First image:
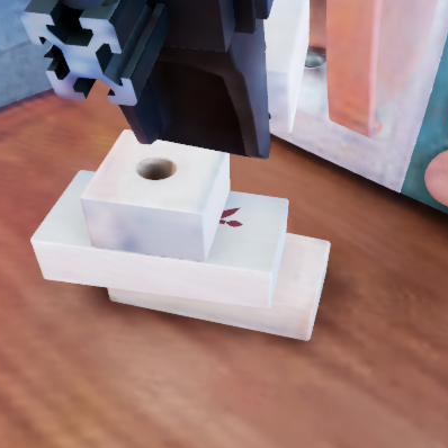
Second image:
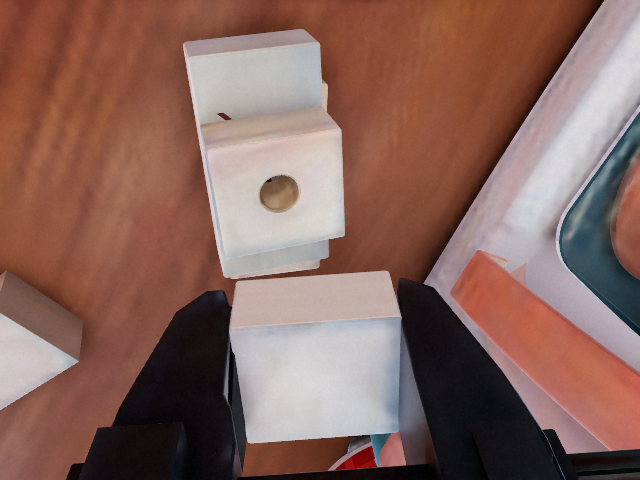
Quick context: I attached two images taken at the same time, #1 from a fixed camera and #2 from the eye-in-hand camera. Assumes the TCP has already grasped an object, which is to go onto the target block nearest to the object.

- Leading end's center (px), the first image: (234, 78)
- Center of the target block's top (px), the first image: (160, 167)
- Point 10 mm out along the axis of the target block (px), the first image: (156, 133)
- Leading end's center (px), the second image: (316, 332)
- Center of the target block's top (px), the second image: (281, 196)
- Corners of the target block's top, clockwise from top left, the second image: (205, 149), (342, 127), (346, 236), (225, 260)
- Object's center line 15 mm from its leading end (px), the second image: (319, 383)
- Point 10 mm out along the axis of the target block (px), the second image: (291, 217)
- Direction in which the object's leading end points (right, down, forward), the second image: [-0.05, -0.50, 0.87]
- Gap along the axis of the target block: 27 mm
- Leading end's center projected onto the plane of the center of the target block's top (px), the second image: (287, 262)
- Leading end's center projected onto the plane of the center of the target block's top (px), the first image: (234, 178)

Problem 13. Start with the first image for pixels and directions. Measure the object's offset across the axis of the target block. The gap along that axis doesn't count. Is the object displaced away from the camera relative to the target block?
No

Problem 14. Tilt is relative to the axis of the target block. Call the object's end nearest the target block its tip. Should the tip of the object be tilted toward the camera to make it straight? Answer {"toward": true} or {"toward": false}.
{"toward": true}

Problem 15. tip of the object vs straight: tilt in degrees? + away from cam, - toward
+11.4°

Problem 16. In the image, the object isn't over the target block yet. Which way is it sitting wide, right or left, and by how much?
Right, 18 mm

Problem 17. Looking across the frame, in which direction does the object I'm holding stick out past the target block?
To the right.

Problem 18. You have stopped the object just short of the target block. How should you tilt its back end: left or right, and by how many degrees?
Right, 6.6°

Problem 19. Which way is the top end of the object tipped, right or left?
It's tipped left.

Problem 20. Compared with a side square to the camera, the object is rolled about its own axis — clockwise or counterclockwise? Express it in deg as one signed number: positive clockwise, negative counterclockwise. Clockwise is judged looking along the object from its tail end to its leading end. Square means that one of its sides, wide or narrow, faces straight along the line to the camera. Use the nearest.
15.7

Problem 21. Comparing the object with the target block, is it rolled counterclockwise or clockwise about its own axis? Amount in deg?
Clockwise, 0.6 deg

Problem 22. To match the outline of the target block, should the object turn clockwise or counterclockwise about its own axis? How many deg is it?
Counterclockwise, 0.6 deg
